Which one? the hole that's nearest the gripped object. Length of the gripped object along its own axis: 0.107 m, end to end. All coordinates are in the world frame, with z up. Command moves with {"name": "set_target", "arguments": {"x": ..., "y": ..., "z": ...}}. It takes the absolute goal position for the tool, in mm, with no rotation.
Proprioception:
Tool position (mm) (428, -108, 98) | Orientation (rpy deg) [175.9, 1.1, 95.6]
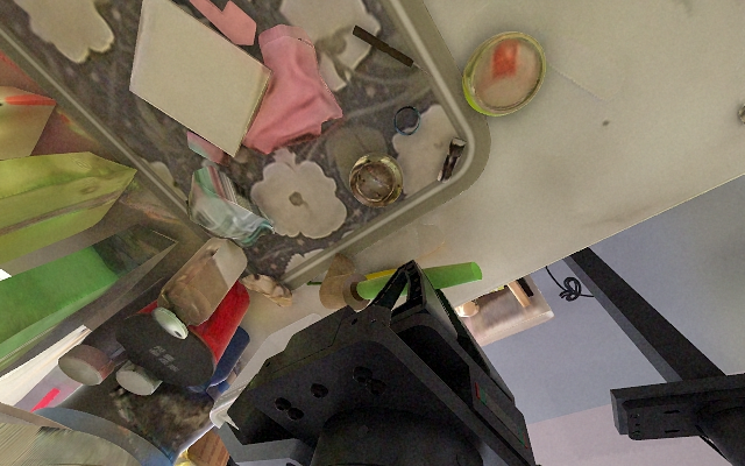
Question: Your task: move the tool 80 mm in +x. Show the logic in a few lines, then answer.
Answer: Now at (428, -108, 98)
Move by (80, 0, 0)
x: 428 + 80 = 508
y: -108 + 0 = -108
z: 98 + 0 = 98
Answer: {"name": "set_target", "arguments": {"x": 508, "y": -108, "z": 98}}
